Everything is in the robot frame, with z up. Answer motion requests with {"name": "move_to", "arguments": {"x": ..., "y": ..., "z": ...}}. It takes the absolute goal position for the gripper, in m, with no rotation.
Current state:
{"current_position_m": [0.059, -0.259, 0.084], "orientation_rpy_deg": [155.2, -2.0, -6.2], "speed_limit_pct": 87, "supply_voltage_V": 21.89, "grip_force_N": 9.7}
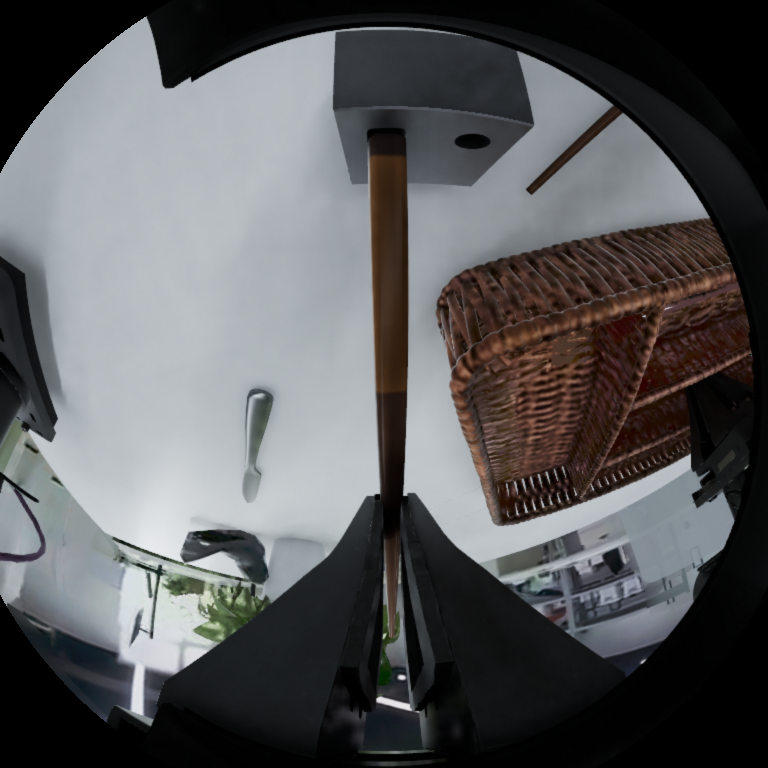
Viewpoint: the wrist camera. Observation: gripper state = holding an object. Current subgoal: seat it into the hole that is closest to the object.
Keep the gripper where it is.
{"name": "move_to", "arguments": {"x": 0.059, "y": -0.259, "z": 0.084}}
